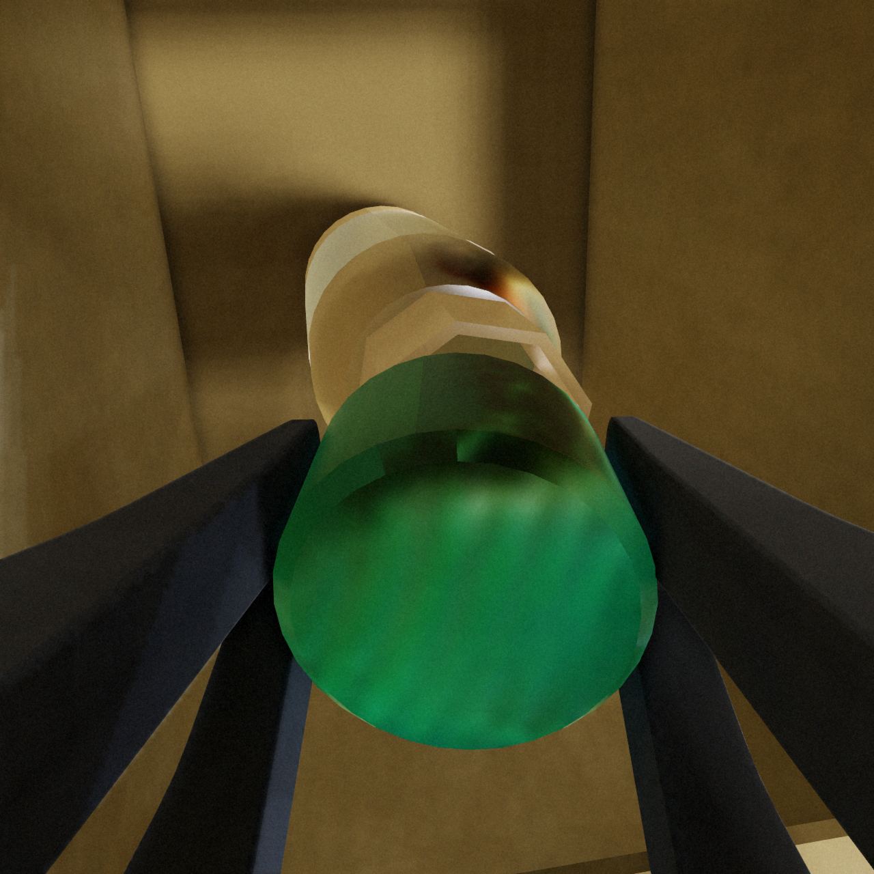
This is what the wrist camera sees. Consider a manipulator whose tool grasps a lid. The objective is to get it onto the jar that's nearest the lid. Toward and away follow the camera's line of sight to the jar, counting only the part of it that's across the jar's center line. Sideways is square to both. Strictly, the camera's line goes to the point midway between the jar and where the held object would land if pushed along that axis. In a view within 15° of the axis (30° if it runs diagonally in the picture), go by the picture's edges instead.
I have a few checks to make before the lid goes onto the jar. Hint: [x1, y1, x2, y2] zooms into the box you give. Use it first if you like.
[210, 140, 740, 670]
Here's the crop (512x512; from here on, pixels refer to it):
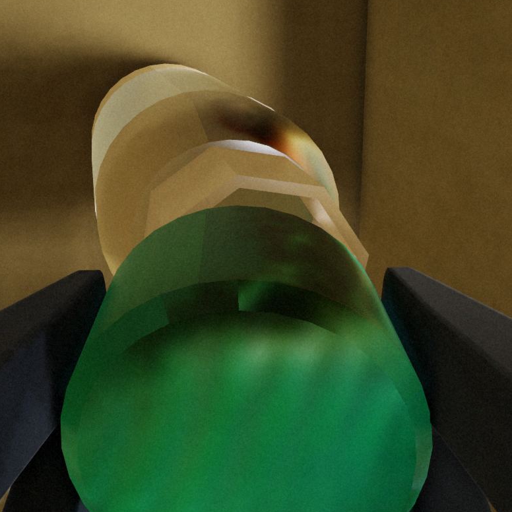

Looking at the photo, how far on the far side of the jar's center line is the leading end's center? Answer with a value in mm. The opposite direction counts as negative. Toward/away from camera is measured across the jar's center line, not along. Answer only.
2.6

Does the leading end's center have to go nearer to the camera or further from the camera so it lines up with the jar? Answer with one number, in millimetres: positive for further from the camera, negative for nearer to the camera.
-2.6

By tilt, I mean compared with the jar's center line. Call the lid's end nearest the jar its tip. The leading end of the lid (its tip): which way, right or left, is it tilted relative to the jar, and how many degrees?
Right, 10°

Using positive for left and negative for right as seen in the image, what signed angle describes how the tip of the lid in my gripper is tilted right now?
-10°

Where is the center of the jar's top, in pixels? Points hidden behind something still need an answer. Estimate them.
(260, 284)

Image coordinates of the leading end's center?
(241, 339)

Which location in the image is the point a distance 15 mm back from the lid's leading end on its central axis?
(241, 410)

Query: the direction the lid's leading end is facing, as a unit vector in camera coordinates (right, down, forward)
[0.04, -0.38, 0.93]

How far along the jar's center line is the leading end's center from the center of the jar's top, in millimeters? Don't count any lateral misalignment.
5.3 mm

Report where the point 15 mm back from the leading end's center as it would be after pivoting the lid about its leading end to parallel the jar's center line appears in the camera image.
(271, 407)

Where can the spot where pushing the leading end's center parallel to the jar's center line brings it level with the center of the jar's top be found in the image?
(233, 320)

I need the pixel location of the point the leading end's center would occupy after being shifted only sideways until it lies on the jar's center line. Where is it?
(270, 301)
